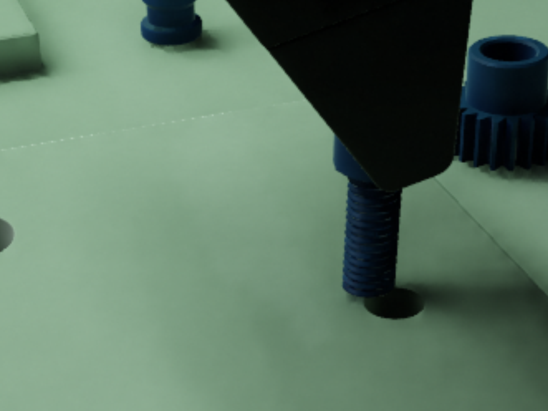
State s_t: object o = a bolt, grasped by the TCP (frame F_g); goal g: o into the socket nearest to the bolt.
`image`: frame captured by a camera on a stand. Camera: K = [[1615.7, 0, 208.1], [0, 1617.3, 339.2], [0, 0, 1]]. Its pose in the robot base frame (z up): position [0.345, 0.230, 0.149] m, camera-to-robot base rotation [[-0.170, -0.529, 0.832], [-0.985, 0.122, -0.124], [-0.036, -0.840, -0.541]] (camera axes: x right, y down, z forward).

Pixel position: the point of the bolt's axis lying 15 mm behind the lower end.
[373, 197]
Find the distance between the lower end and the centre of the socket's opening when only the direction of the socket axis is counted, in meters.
0.0011 m
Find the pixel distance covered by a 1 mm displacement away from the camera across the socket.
3.4
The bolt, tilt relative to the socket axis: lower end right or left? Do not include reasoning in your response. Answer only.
left
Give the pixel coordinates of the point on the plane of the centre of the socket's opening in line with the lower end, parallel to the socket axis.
[368, 291]
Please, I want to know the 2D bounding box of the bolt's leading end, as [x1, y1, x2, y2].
[342, 271, 394, 298]
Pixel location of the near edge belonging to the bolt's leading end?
[367, 298]
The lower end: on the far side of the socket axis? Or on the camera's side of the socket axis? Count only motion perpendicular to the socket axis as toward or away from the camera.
far side
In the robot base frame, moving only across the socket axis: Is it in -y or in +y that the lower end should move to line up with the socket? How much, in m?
-y, 0.0030 m
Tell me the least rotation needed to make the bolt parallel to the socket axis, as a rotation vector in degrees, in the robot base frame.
[-2, 0, 0]
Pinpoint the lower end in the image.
[368, 284]
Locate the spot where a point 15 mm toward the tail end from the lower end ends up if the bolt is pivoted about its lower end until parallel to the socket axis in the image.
[370, 197]
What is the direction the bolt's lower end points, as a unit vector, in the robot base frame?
[0.00, 0.03, -1.00]
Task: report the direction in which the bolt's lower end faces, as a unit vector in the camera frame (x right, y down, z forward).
[0.00, 0.84, 0.54]
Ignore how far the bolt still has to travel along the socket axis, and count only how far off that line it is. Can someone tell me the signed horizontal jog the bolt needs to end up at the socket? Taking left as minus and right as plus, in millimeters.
+4.0 mm
